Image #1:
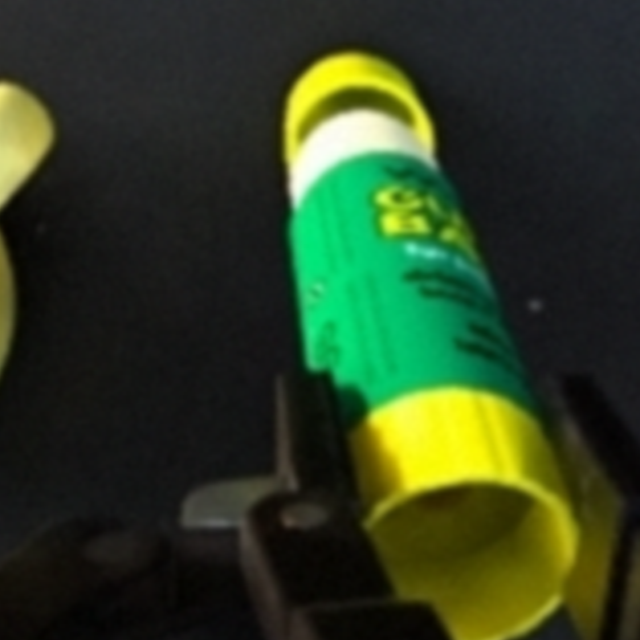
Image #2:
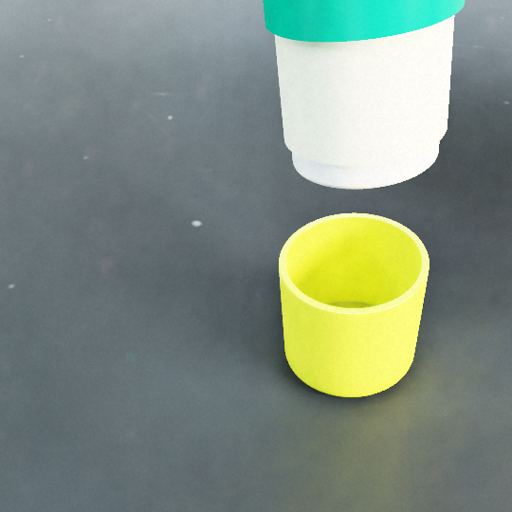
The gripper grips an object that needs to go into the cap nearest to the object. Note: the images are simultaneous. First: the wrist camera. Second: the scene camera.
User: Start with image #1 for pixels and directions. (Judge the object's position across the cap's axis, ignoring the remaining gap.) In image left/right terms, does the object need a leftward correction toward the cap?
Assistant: No
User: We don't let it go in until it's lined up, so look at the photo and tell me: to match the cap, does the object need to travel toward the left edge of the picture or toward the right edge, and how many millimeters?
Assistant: Toward the right edge, 1.1 mm
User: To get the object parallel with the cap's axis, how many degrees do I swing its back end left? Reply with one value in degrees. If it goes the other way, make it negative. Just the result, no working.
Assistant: 4
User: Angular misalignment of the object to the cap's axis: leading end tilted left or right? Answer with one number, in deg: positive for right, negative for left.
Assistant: -4
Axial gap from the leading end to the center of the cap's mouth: 26.3 mm
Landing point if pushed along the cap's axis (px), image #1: (355, 136)
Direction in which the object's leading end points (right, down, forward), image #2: [0.14, 0.75, 0.64]
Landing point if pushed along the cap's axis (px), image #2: (357, 268)
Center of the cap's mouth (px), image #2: (353, 259)
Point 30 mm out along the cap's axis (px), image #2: (359, 130)
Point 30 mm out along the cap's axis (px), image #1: (367, 189)
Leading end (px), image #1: (361, 170)
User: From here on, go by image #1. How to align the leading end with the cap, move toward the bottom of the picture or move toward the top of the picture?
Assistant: Down
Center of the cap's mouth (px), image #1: (359, 149)
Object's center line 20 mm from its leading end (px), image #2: (362, 35)
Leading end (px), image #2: (364, 157)
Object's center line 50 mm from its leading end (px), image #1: (396, 307)
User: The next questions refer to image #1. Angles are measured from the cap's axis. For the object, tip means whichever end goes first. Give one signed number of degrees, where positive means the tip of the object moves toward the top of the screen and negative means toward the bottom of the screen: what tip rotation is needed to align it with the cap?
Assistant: -10
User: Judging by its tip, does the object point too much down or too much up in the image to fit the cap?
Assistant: up
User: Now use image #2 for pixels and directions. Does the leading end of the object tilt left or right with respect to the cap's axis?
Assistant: Right
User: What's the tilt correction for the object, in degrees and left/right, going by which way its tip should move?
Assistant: 4° left
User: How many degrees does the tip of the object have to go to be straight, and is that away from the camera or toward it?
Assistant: 10°, away from the camera
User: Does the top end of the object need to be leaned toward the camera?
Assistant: Yes
